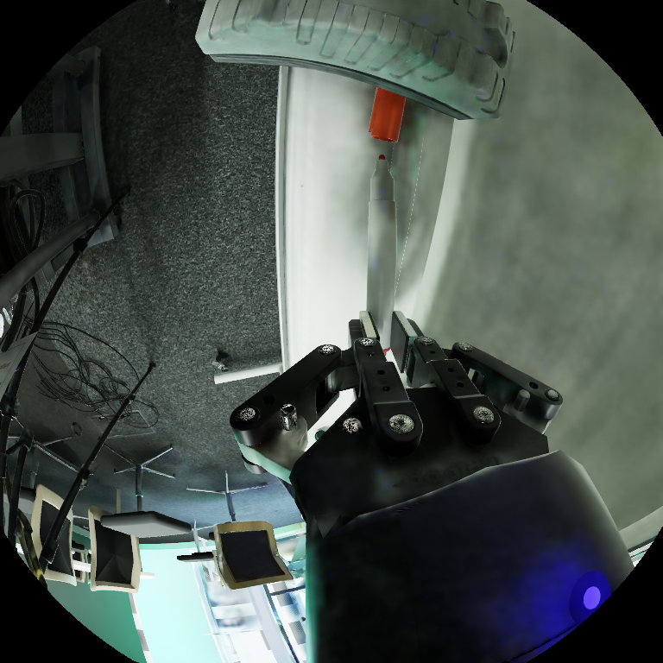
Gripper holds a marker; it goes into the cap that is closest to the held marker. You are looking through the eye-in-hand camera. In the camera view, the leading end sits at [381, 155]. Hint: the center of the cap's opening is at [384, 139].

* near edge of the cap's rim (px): [384, 137]
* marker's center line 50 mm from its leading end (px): [382, 235]
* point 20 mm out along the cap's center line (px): [377, 169]
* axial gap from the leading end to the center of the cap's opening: 10.3 mm
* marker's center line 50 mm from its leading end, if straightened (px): [365, 231]
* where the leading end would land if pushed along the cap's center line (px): [385, 139]
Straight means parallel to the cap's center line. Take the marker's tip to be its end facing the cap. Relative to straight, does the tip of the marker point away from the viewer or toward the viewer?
away
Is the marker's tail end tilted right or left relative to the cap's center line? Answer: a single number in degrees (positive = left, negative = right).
-12
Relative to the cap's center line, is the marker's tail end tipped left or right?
right
